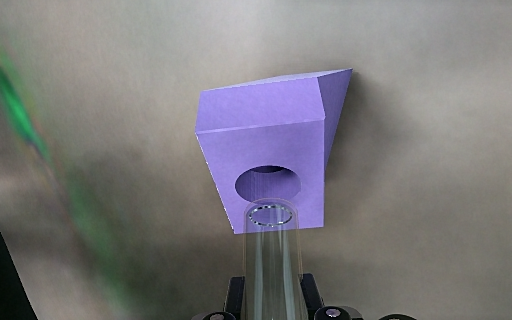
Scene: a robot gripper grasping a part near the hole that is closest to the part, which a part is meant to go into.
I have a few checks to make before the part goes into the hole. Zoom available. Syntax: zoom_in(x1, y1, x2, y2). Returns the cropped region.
zoom_in(150, 70, 400, 320)
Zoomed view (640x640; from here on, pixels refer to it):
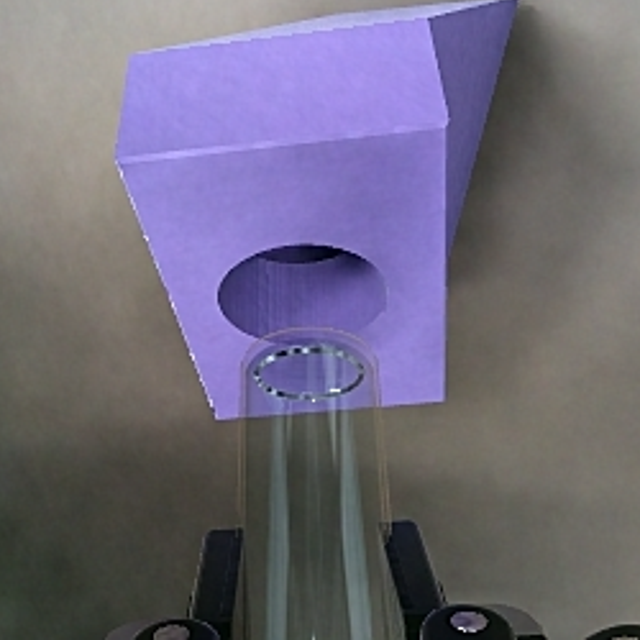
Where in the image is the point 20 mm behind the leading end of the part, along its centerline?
[311, 454]
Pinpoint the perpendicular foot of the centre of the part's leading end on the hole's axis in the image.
[302, 303]
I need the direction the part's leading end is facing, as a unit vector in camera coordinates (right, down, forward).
[0.00, -0.81, 0.58]
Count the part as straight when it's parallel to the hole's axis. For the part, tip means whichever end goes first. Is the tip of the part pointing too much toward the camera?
Yes
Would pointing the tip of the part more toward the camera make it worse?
Yes
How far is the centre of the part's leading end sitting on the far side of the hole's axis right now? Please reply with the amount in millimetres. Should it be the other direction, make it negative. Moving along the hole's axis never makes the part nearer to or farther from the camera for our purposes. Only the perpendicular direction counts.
17.6
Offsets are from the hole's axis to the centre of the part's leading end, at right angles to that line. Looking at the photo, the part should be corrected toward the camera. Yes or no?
Yes
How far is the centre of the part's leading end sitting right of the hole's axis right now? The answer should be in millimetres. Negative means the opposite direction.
0.7
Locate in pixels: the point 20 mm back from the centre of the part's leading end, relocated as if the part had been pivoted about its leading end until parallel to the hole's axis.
[313, 450]
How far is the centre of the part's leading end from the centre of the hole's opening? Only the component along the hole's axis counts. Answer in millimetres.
1.2 mm
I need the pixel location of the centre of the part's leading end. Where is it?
[308, 356]
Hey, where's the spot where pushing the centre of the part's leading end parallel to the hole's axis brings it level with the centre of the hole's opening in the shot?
[308, 350]
